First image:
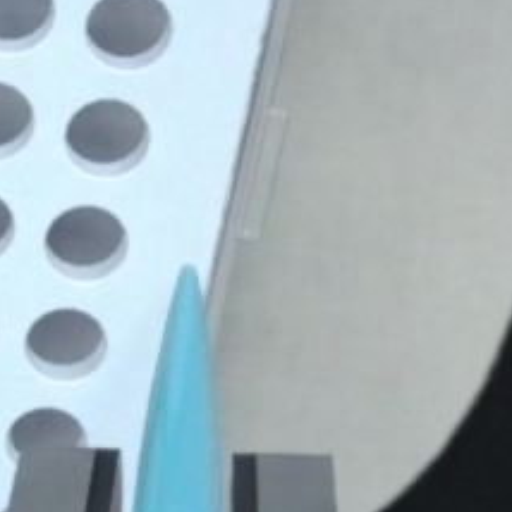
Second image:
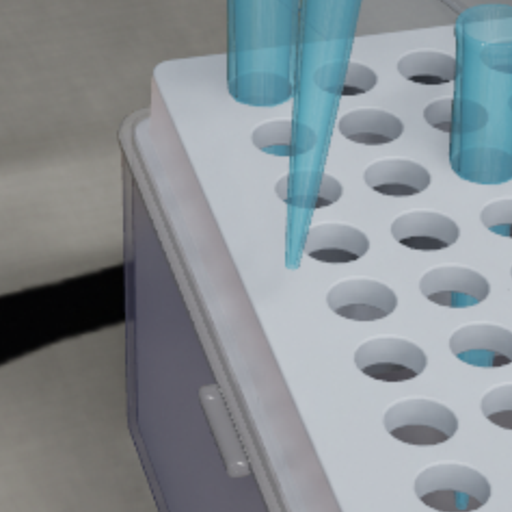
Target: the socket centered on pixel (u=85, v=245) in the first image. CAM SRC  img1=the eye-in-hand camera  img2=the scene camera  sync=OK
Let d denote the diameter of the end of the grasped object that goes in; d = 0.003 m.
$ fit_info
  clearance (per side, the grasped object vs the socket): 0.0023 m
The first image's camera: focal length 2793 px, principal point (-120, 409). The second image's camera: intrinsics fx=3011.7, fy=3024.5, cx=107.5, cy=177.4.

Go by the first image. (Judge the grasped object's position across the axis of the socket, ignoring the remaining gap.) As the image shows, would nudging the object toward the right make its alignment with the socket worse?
Yes

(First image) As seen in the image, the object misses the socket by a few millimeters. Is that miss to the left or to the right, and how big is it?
To the right, 8.9 mm

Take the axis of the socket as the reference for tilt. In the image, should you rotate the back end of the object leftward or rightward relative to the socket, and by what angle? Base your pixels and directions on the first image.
Rightward, 5°

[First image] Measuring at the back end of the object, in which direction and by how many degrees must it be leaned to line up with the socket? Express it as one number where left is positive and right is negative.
-5°
